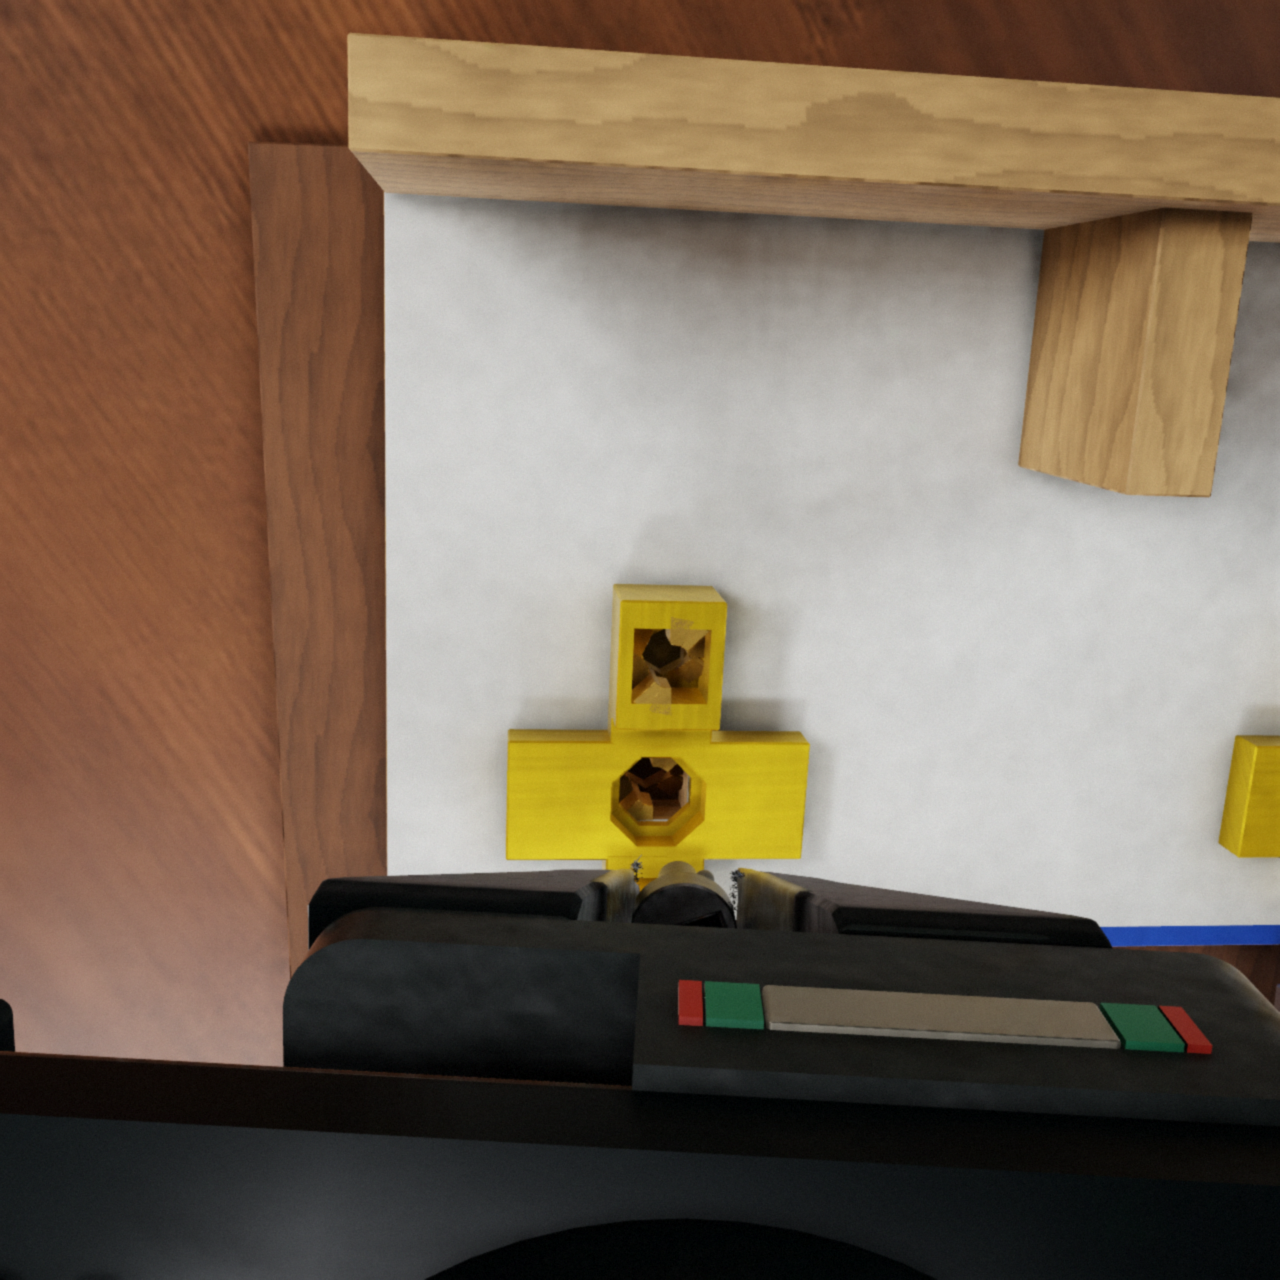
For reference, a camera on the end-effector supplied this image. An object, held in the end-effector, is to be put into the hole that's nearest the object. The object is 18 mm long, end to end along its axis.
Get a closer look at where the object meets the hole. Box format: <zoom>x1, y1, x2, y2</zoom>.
<zoom>540, 730, 800, 990</zoom>
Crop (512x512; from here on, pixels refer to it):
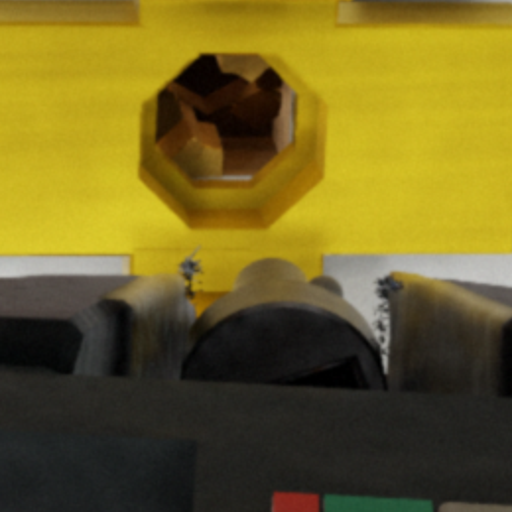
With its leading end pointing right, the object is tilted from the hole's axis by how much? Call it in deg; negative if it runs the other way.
5
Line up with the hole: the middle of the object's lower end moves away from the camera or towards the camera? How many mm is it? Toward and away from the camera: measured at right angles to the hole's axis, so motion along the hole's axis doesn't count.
Towards, 5.6 mm
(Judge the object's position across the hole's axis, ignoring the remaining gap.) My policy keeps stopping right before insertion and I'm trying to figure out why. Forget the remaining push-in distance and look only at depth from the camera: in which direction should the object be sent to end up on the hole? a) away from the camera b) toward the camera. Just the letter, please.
b
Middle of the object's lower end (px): (270, 286)
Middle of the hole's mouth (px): (233, 141)
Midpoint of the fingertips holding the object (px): (280, 389)
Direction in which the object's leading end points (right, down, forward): [-0.02, -0.25, 0.97]
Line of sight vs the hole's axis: 22°
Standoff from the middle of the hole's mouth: 15.7 mm
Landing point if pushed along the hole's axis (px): (243, 205)
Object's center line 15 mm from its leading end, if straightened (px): (299, 376)
